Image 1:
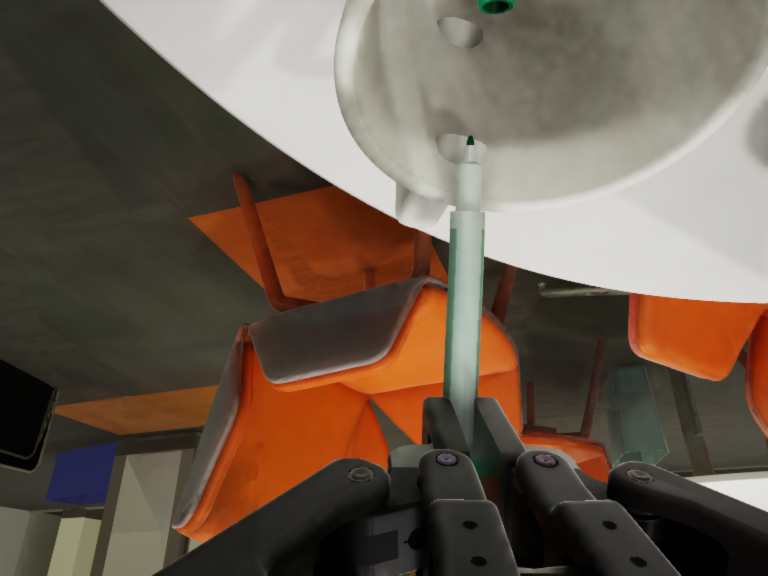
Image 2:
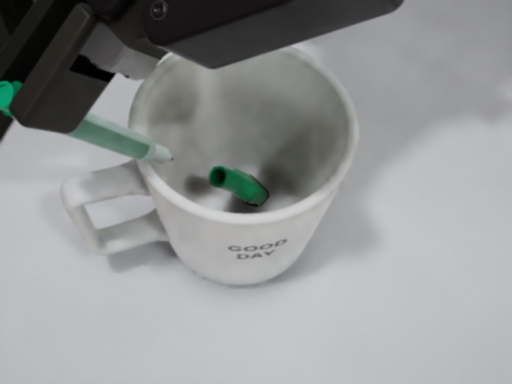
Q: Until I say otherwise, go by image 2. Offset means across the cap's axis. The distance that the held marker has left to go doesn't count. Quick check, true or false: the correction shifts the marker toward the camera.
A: True
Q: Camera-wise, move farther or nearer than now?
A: Nearer
